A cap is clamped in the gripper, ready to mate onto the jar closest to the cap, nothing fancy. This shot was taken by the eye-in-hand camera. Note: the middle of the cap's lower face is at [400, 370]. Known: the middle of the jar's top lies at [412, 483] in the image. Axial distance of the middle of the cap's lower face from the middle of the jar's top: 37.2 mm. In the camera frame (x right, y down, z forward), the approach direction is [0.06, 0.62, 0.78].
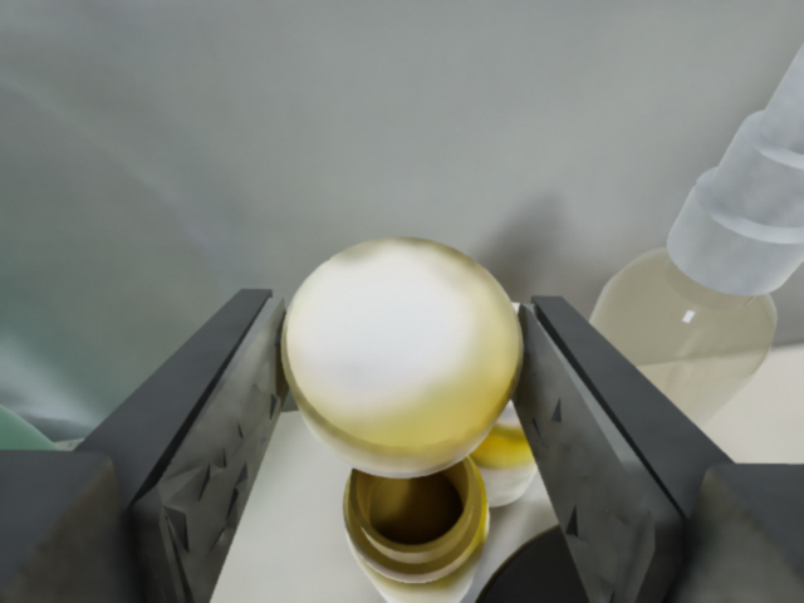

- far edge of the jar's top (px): [403, 423]
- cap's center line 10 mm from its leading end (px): [402, 343]
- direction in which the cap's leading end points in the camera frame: [-0.03, 0.49, 0.87]
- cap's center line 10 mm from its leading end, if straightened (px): [395, 333]

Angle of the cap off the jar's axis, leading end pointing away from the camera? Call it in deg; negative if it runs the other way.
9

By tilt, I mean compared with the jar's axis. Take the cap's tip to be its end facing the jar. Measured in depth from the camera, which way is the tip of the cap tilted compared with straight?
Away from the camera

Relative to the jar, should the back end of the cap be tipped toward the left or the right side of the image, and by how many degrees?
Toward the left side, 4 degrees

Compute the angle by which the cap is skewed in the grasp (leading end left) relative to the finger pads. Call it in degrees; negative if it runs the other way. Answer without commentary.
0

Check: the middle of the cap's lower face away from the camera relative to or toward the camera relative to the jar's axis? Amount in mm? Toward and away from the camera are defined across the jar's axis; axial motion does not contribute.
5.3 mm away

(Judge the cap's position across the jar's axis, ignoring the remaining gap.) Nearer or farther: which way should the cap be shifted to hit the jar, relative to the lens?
Nearer
